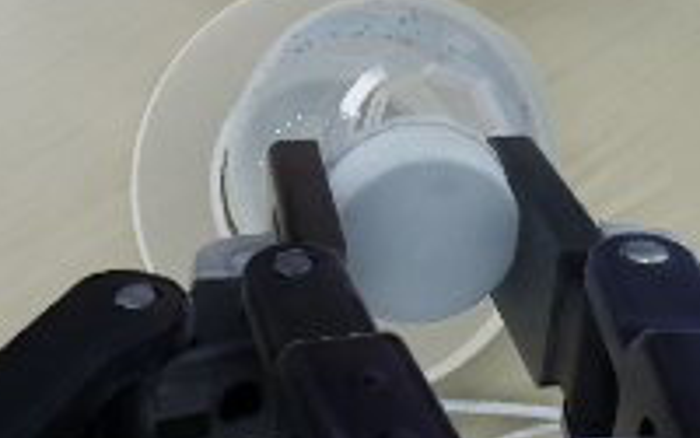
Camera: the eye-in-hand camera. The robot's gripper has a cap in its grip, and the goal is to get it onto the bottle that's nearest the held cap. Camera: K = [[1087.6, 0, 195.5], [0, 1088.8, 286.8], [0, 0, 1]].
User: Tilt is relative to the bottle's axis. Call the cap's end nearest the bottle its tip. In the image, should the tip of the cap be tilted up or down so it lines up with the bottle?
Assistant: down
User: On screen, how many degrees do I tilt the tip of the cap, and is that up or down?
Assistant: 28°, down
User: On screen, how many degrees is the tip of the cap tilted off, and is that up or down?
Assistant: 28°, up
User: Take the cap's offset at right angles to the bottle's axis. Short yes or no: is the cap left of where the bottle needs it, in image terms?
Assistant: Yes
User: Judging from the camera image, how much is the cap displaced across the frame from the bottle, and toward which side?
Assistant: 7.0 mm toward the left
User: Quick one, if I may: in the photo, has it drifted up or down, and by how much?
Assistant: Down, 10.7 mm
